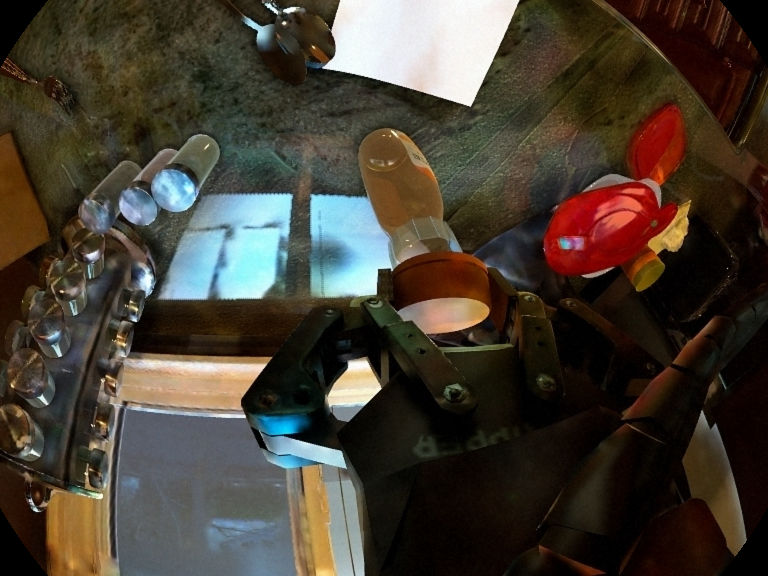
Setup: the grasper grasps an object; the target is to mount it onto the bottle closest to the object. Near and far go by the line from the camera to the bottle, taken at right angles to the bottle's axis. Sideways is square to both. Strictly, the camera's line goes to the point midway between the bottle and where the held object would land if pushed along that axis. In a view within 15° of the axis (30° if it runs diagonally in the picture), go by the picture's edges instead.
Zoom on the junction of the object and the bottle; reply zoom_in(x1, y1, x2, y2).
zoom_in(330, 120, 570, 360)
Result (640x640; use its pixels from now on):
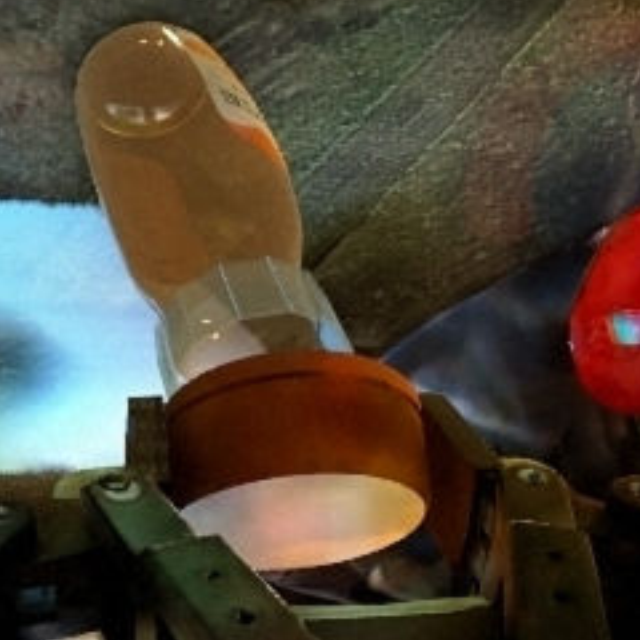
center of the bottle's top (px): (262, 383)
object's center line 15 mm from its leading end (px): (295, 487)
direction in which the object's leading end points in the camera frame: [-0.01, -0.88, 0.47]
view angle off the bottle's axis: 48 degrees
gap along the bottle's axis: 30 mm
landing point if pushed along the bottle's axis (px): (250, 325)
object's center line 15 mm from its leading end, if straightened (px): (309, 477)
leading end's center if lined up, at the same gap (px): (297, 477)
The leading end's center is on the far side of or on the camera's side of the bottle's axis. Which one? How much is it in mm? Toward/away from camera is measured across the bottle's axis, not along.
20 mm to the camera's side
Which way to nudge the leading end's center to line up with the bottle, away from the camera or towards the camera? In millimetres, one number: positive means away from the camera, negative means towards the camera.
+20
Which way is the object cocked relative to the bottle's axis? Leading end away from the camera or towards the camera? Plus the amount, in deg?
9 degrees towards
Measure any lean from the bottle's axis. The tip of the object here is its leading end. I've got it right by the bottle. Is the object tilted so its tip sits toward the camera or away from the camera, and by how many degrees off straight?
Tip toward the camera, 9°
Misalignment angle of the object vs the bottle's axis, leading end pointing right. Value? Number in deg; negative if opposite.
+13
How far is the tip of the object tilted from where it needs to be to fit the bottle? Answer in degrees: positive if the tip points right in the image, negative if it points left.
+13°
